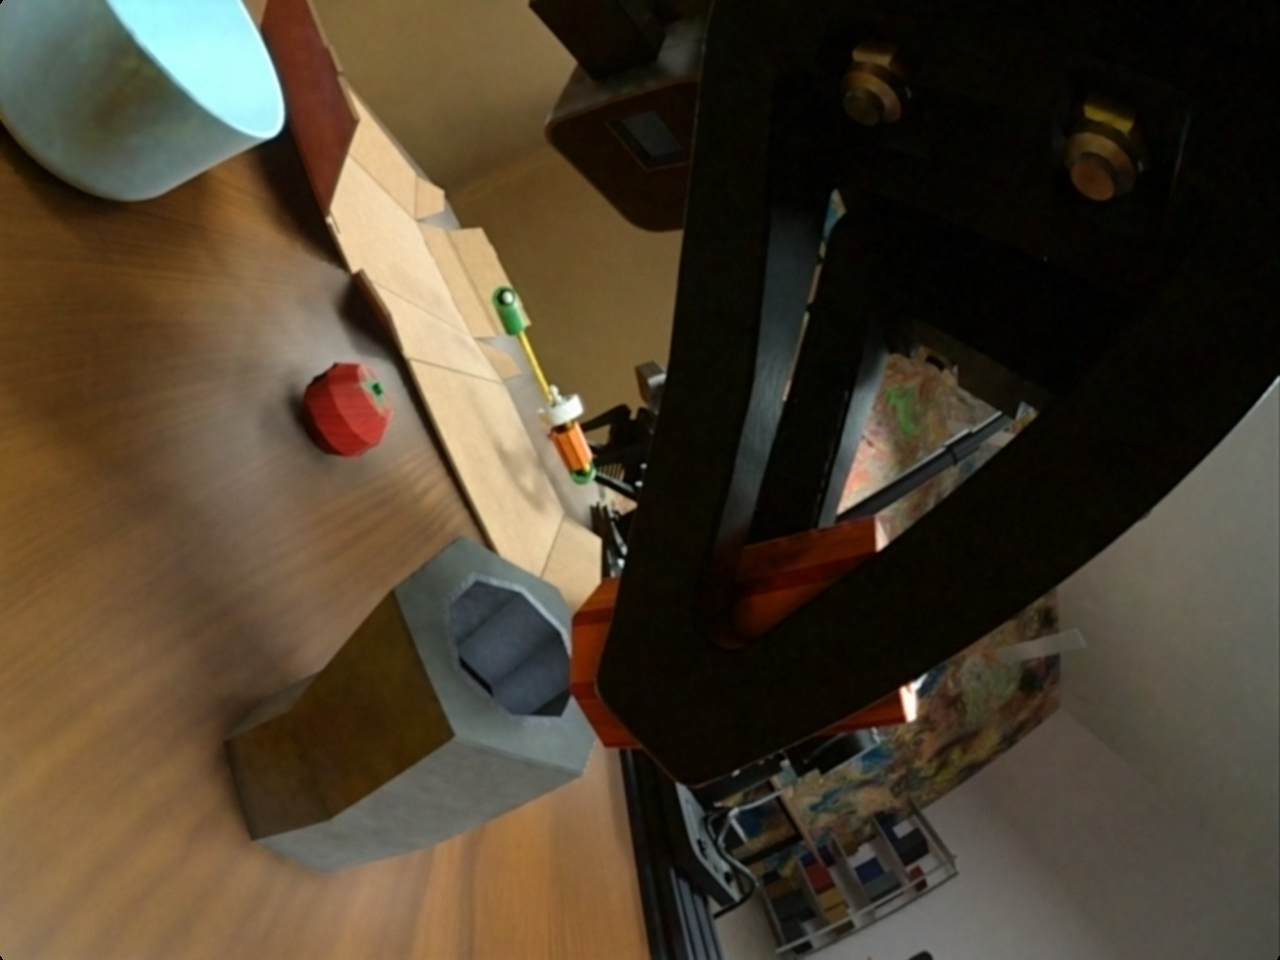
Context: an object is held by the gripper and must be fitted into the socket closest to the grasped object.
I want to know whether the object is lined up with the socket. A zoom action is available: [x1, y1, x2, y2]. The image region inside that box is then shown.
[240, 420, 780, 960]
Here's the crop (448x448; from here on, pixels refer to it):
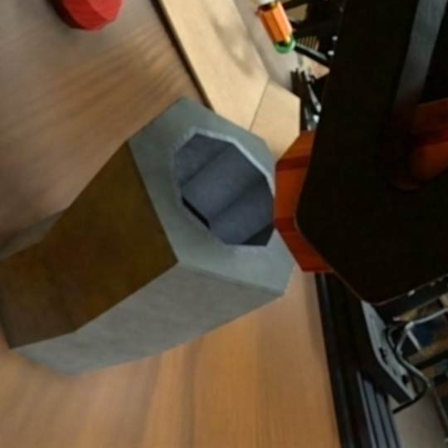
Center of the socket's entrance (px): (229, 188)
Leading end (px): (316, 203)
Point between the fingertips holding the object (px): (383, 247)
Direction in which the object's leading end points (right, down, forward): [-0.85, 0.26, 0.46]
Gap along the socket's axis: 15.4 mm
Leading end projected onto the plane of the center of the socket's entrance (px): (253, 246)
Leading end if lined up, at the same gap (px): (287, 142)
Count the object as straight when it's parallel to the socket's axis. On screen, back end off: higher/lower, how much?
Lower, 23°
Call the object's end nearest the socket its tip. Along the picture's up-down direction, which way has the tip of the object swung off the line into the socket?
Upward
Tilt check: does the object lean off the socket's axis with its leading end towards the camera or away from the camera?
Away
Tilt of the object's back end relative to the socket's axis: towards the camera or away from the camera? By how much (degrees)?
Towards, 8°
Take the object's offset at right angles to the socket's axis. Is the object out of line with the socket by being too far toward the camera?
Yes
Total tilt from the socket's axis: 25°
